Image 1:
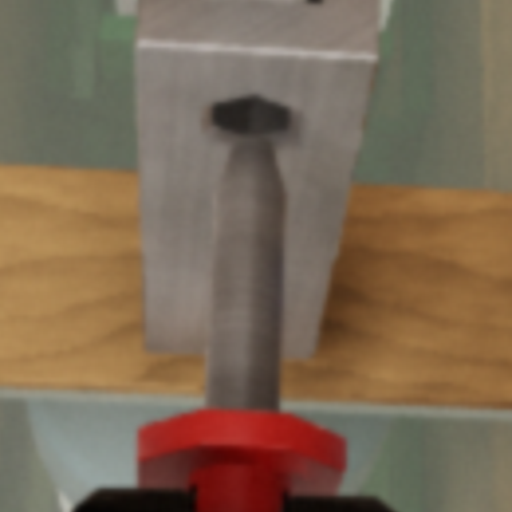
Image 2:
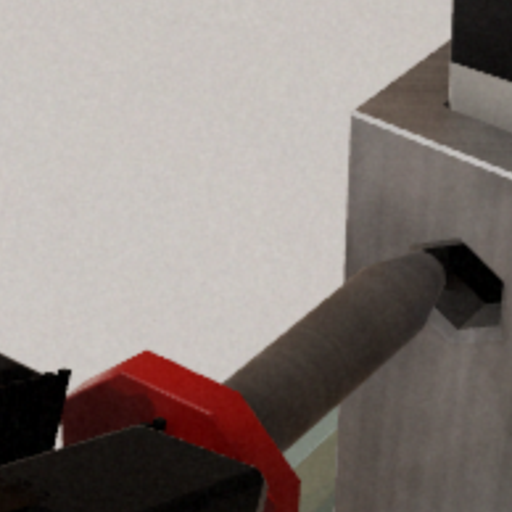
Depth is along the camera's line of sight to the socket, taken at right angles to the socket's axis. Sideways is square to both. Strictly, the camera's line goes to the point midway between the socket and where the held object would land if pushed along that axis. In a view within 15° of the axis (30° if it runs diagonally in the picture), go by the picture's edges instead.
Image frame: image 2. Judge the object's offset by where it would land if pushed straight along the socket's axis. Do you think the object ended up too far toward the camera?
Yes
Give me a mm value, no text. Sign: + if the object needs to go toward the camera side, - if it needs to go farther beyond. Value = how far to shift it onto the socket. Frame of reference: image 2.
-3.9
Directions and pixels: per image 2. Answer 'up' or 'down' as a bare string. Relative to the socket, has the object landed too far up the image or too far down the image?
up
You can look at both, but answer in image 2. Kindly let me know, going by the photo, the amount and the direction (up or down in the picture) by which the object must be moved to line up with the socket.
Down, 2.6 mm
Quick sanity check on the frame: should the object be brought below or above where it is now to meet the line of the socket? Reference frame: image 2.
Below
